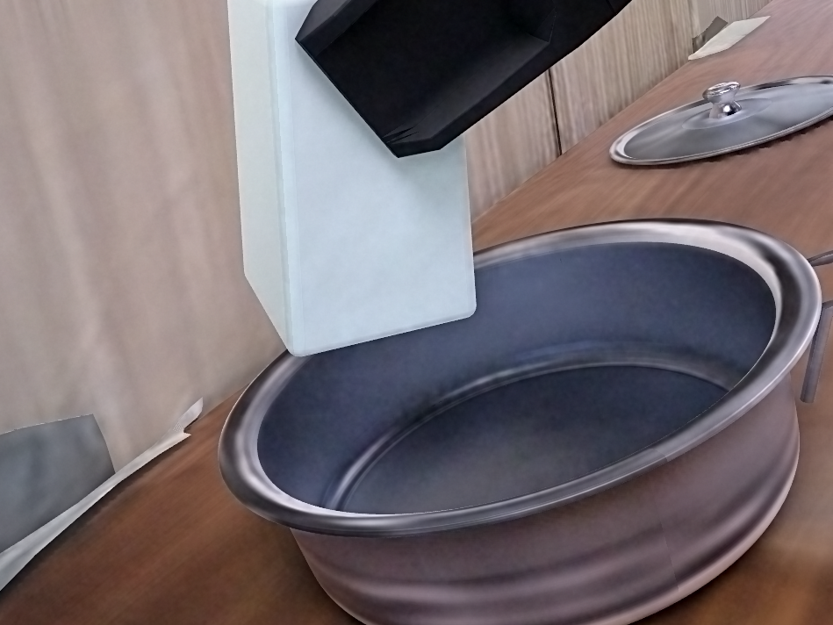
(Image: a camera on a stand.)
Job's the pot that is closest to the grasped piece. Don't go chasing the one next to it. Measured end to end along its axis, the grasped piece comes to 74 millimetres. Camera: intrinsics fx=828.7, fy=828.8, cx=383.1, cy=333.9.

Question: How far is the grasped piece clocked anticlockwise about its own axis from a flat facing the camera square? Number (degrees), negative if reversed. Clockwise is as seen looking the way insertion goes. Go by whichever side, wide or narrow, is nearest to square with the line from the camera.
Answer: +18
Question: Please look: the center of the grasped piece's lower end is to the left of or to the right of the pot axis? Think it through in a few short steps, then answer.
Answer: Leading end at [355, 297], pot at [491, 338]
Gap along the axis ≈ 11.2 mm
Pushed straight in, it lands at [376, 350]
Its miss has a component of 112.2 px to the left
Scale that way ≈ 5.56 px/mm
Offset = 112.2 / 5.56 = 20.2 mm
So: left
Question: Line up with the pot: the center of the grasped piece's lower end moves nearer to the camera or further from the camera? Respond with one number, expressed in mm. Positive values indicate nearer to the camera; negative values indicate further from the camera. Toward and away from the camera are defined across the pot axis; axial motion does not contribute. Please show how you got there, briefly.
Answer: Leading end at [355, 297], pot at [491, 338]
Gap along the axis ≈ 11.2 mm
Pushed straight in, it lands at [376, 350]
Its miss has a component of 28.6 px further from the camera
Scale that way ≈ 2.12 px/mm
Offset = 28.6 / 2.12 = 13.5 mm
So: +13.5
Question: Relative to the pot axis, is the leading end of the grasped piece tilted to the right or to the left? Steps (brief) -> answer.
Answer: Leading end at [355, 297]
30 mm back along its center line: [344, 137]
If it were straight, that would be at [293, 141]
The difference has a component of 50.8 px to the right
At about 5.95 px/mm, that's 50.8 / 5.95 = 8.5 mm
Its rear end leans asin(8.5 / 30) = 16° that way, so its leading end points to the left
So: left
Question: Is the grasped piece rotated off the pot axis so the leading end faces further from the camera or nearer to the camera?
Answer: further
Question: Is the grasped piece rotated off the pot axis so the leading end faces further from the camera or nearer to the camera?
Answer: further
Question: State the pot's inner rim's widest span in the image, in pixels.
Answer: 575 px
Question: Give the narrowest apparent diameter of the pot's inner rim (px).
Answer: 238 px
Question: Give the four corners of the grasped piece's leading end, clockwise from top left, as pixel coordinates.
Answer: [243, 278], [404, 245], [480, 318], [292, 363]
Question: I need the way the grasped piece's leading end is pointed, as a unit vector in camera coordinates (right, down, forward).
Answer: [0.04, 0.86, 0.51]
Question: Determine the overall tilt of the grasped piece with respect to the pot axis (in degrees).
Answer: 19°
